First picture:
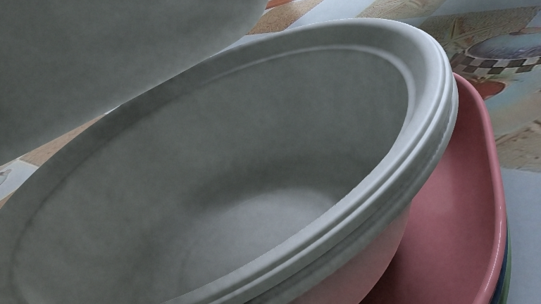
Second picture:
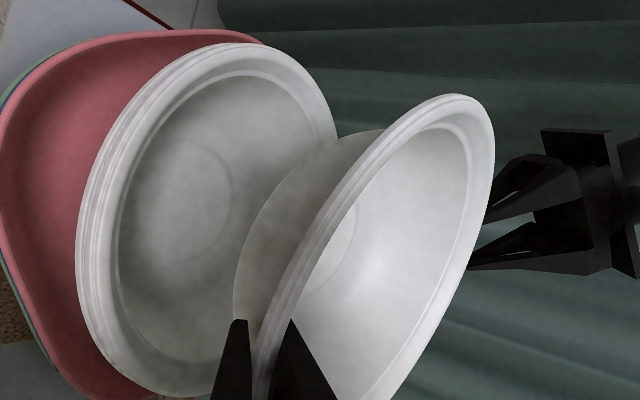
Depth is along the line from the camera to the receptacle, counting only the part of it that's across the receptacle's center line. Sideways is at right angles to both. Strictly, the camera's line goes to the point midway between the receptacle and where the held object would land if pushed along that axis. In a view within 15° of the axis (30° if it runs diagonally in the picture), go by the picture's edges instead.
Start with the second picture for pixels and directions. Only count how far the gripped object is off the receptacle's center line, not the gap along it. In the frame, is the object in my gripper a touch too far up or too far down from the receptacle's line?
down
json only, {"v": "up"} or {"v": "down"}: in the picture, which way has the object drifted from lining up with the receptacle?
{"v": "down"}
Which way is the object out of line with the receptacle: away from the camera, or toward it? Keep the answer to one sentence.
It is out of line away from the camera.
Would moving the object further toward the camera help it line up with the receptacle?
Yes
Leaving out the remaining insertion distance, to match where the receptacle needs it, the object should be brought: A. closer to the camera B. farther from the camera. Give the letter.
A
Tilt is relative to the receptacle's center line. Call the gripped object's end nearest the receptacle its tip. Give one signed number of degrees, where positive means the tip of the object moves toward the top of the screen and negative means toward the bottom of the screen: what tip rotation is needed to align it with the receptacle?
-12
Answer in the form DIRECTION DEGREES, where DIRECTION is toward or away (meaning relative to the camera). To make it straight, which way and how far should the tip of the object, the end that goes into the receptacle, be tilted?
toward 5
